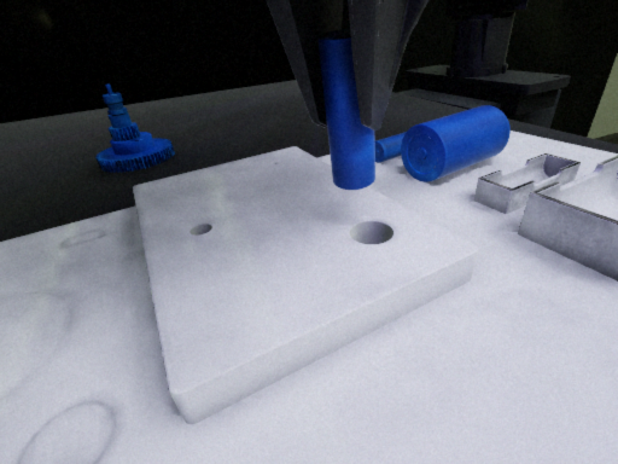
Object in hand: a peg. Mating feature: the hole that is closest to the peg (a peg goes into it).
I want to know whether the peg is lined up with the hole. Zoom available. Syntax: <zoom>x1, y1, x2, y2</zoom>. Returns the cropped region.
<zoom>190, 0, 540, 350</zoom>
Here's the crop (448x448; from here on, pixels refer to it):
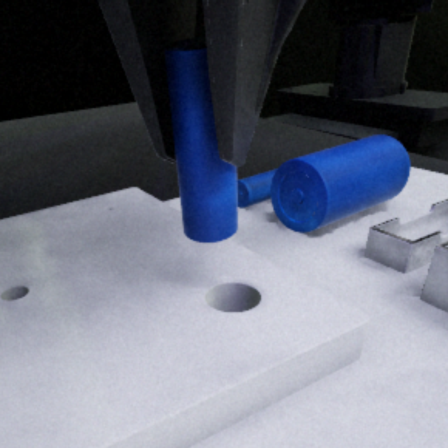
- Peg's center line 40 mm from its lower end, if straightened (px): (208, 80)
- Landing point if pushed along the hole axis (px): (211, 286)
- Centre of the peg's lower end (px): (210, 230)
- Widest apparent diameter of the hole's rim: 56 px
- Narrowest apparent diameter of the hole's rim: 29 px
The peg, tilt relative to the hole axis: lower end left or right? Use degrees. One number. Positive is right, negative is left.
2
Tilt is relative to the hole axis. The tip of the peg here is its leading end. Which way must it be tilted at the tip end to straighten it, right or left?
left
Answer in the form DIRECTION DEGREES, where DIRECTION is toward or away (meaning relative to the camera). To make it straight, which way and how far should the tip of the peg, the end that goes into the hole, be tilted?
toward 5
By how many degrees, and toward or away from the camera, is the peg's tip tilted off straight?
5 degrees, away from the camera.
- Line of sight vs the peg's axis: 61 deg
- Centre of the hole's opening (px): (232, 296)
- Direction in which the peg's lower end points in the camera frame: [0.13, 0.79, 0.60]
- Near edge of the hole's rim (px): (233, 311)
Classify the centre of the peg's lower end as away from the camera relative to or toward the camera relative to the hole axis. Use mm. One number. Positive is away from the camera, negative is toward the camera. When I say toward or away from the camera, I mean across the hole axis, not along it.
6.0
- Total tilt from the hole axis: 6 deg
